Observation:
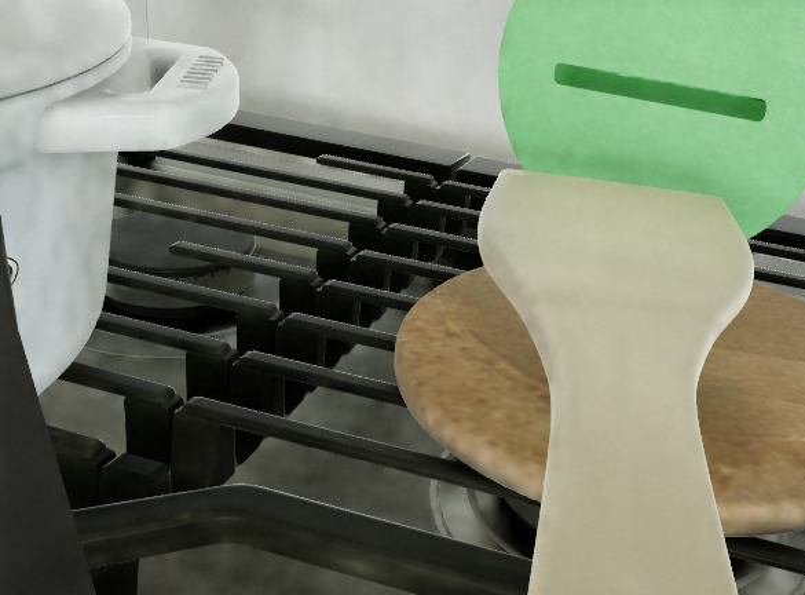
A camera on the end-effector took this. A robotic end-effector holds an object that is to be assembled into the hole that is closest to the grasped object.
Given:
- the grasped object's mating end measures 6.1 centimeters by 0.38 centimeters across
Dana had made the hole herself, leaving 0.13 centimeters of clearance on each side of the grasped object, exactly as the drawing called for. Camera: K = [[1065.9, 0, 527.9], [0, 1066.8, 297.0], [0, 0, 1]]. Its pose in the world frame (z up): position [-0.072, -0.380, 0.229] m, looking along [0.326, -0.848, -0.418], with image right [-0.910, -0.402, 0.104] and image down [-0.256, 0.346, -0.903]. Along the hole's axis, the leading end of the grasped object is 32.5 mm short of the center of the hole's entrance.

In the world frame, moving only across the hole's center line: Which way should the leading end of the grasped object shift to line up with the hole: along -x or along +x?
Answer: +x
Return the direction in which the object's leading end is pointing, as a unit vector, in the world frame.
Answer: [0.34, -0.94, -0.07]
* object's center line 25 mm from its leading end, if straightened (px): (577, 211)
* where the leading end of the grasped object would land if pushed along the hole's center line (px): (648, 157)
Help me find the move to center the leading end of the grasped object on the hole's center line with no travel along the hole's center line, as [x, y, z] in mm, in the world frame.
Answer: [0.7, 0.0, 19.5]
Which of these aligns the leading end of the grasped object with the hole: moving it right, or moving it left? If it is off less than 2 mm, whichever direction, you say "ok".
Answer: ok
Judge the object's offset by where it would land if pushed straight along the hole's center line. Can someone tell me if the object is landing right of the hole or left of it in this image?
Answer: It's landing left of it.
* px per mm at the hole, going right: 3.4
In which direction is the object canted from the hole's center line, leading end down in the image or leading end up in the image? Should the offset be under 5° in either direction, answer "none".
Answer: none
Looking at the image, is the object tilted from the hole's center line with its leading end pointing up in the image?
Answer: no
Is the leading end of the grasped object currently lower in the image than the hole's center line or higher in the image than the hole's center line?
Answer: lower
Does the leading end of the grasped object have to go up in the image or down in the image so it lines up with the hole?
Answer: up
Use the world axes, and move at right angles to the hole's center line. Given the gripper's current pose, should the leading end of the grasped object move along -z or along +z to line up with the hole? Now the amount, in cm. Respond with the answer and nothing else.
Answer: 1.95 cm +z
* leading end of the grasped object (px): (611, 185)
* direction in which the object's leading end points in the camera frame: [0.06, -0.35, 0.94]
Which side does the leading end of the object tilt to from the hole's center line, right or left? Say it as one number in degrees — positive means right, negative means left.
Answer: -20.3
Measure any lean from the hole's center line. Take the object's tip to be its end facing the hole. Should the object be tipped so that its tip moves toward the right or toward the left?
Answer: Its tip should move toward the right.
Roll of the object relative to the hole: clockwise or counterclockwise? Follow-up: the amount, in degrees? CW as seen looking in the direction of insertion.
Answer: 0.9° clockwise
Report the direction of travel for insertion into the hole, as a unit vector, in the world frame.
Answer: [0.00, -1.00, 0.00]
